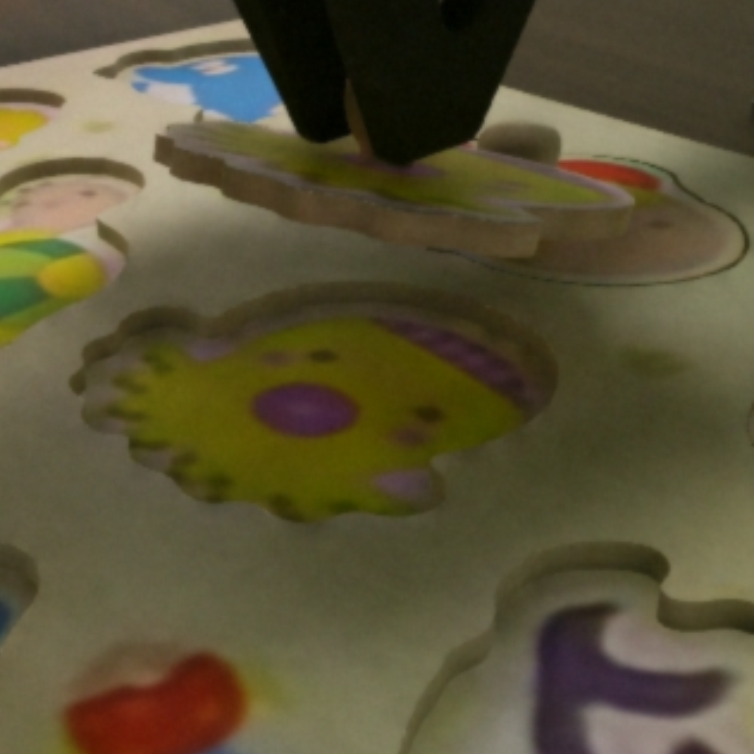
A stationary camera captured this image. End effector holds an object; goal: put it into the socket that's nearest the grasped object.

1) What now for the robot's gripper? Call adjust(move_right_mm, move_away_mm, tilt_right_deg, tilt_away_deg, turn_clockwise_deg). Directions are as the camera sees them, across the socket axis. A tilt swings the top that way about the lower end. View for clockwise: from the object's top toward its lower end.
adjust(-10.0, -13.9, -10, -10, 0)
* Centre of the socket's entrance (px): [304, 380]
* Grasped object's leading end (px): [384, 191]
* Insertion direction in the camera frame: [0.09, 0.88, 0.47]
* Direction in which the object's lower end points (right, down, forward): [-0.12, 0.94, 0.33]
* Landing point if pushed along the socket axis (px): [383, 329]
